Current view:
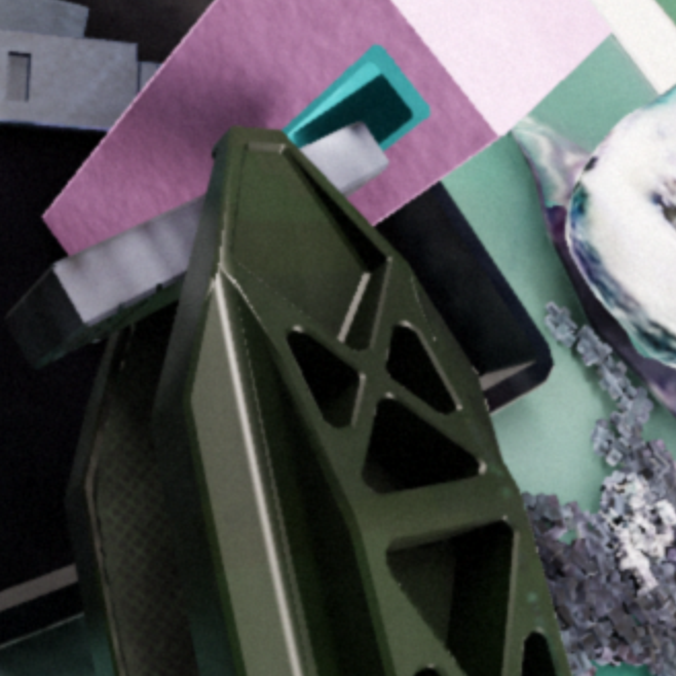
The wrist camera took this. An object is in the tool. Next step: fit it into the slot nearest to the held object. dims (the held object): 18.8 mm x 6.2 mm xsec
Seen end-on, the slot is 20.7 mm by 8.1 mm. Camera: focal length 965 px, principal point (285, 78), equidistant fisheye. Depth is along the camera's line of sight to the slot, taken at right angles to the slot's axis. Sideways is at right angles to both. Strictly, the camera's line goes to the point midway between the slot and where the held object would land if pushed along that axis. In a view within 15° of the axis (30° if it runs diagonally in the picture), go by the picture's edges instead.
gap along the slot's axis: 4.9 mm
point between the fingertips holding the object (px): (183, 193)
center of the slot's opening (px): (343, 129)
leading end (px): (330, 178)
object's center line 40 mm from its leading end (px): (49, 320)
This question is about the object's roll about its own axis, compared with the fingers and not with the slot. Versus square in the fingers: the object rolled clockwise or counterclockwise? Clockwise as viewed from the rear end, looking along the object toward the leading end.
clockwise
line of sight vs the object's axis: 47°
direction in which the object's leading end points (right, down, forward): [0.68, -0.27, 0.69]
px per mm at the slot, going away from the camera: 5.9
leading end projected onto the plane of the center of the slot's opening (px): (353, 160)
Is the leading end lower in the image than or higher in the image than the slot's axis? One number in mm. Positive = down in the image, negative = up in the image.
3.8
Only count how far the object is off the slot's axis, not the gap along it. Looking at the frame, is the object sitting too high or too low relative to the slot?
Too low
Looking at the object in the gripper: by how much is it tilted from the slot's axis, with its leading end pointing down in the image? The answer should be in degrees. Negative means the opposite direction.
7
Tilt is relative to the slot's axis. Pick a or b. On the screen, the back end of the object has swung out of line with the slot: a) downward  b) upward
b
